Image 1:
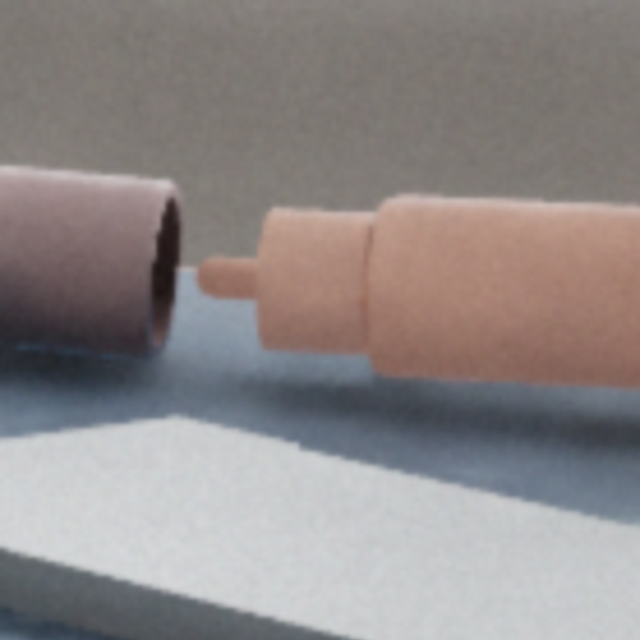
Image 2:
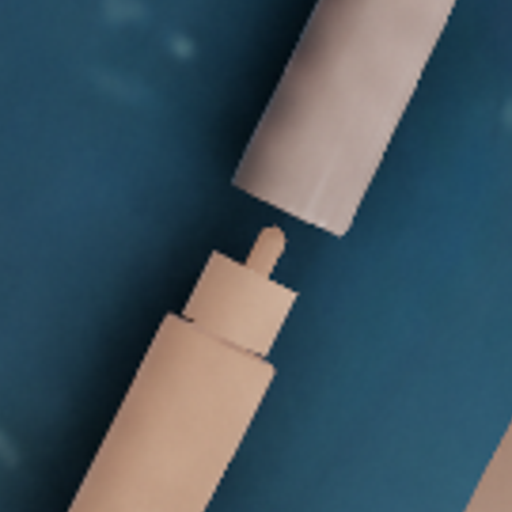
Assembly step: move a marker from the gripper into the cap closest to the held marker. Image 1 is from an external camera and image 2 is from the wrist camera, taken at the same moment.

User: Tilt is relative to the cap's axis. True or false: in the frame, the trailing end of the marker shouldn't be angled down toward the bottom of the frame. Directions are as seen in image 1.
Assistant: False

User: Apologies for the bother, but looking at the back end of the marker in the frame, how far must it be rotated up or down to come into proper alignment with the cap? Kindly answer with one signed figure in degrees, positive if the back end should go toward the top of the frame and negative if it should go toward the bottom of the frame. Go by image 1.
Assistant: -2.7°

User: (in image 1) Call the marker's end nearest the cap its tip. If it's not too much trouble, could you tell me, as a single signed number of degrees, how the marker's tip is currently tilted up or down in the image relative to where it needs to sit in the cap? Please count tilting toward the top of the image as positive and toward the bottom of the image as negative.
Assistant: -2.7°

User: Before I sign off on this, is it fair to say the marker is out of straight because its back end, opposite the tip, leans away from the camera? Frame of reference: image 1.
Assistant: No

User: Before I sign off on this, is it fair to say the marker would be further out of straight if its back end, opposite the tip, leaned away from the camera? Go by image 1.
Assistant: No
